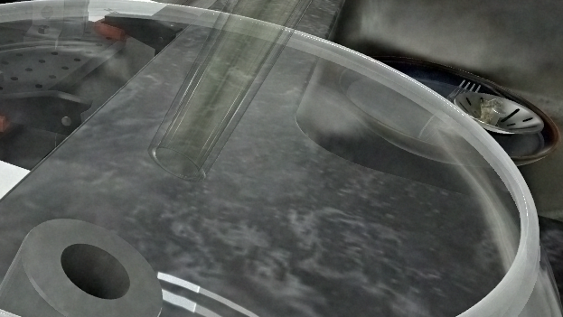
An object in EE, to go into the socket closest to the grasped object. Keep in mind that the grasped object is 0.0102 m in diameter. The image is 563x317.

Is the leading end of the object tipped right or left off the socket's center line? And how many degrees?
2 degrees right
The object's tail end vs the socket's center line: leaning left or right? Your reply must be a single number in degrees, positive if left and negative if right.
2
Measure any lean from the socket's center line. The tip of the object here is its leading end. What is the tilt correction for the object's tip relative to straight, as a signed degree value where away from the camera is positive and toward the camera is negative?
+2°
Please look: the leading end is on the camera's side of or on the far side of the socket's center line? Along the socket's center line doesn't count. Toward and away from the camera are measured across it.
far side
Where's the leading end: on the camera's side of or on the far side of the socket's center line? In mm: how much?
9.3 mm to the far side
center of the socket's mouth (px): (95, 270)
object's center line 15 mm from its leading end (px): (223, 80)
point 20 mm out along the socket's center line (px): (155, 174)
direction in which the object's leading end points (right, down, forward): [-0.43, 0.78, 0.46]
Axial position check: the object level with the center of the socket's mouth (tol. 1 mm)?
no
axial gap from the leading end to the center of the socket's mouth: 19.0 mm
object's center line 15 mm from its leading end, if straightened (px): (226, 83)
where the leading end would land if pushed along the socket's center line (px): (122, 248)
